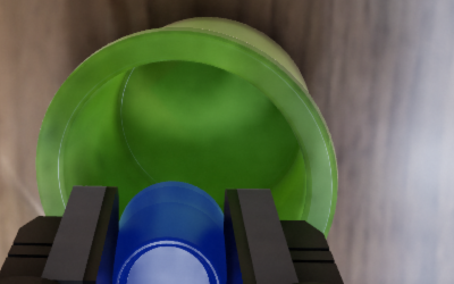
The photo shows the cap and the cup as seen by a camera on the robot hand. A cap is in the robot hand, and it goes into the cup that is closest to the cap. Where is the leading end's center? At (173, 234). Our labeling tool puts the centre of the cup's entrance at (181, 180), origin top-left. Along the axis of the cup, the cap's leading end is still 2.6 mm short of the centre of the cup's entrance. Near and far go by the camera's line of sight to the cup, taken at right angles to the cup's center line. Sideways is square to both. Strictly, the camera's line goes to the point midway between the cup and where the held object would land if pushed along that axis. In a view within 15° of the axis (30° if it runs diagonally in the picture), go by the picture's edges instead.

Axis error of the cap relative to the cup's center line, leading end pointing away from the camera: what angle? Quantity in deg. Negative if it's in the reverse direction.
12
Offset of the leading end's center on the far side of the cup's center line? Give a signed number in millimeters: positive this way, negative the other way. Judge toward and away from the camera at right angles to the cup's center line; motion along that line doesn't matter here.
8.5
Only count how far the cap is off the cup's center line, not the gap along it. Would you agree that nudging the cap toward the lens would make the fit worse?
No
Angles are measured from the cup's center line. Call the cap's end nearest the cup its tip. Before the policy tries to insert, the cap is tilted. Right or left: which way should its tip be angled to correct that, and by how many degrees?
Right, 5 degrees
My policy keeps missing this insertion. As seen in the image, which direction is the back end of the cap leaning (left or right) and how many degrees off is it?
Right, 5 degrees
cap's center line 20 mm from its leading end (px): (169, 274)
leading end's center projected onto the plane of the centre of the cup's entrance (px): (175, 228)
